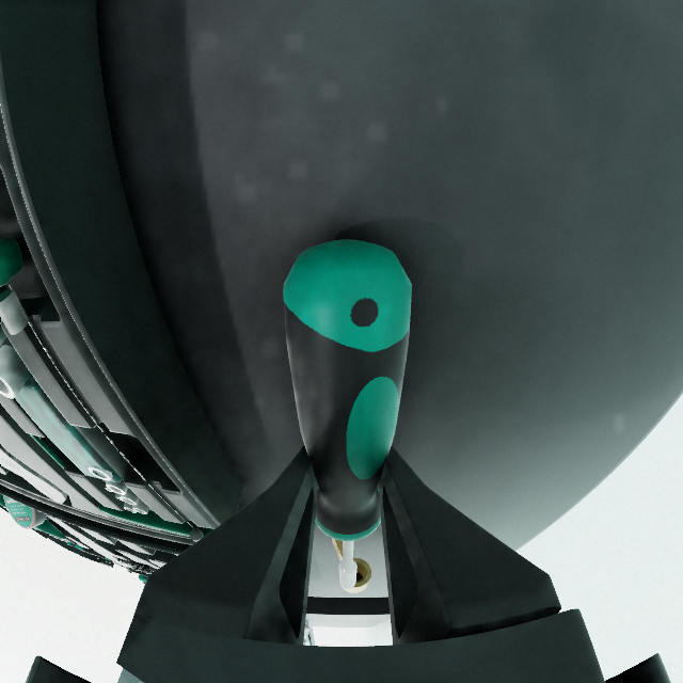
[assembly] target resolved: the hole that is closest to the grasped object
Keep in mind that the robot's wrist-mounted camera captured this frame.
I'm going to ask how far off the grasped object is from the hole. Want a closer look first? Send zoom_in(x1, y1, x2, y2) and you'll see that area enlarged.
zoom_in(300, 550, 410, 660)
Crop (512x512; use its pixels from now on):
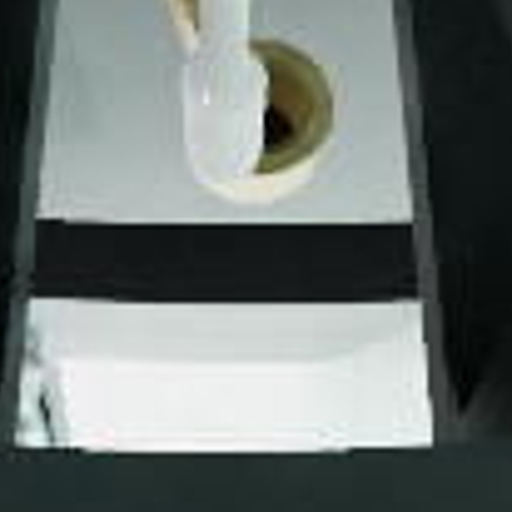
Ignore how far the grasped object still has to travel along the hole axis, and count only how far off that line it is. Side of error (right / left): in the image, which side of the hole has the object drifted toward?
Left
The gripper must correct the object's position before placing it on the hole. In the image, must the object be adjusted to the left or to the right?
To the right
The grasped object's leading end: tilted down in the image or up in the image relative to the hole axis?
down
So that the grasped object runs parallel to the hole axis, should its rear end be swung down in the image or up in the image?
down
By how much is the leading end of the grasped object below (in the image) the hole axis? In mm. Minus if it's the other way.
7
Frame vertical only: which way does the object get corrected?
Toward the top
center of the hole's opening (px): [258, 106]
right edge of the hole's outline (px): [303, 105]
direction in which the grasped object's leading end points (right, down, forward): [0.01, 0.82, 0.57]
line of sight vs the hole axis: 10.6°
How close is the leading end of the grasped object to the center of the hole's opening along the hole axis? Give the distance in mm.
Can't tell exactly from nearly end-on: about 0 to 9 mm. A look from the side would settle it.
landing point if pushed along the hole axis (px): [223, 153]
